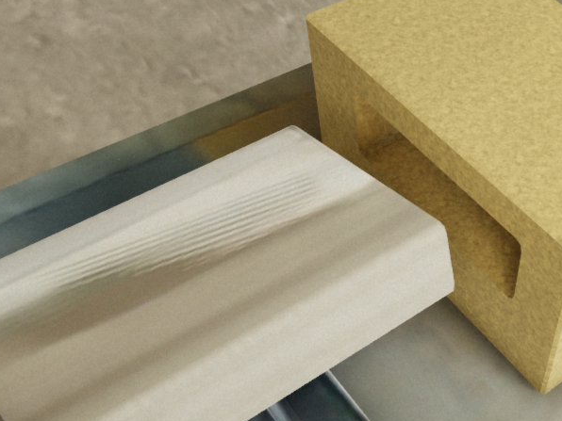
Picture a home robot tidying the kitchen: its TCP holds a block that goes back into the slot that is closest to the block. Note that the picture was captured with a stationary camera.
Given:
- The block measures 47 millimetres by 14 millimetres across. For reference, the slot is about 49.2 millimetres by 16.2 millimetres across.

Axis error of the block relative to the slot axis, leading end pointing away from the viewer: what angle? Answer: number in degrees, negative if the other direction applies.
1
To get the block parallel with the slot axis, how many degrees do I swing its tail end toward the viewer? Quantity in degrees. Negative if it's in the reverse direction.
-1
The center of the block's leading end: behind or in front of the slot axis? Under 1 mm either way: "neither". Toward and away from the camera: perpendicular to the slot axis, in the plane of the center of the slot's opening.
in front
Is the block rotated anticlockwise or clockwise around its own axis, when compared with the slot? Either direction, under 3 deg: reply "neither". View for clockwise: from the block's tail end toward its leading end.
anticlockwise
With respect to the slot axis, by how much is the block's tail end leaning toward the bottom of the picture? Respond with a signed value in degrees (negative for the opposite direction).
0
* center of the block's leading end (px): (368, 200)
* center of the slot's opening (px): (430, 192)
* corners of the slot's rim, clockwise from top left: (353, 89), (522, 244), (512, 302), (358, 151)
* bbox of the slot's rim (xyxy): [353, 89, 522, 302]
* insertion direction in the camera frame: [0.78, -0.48, 0.41]
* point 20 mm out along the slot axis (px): (341, 241)
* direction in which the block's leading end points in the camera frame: [0.77, -0.48, 0.42]
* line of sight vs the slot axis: 64 deg
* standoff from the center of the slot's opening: 13.6 mm
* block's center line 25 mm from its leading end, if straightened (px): (239, 268)
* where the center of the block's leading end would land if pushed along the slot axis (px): (430, 168)
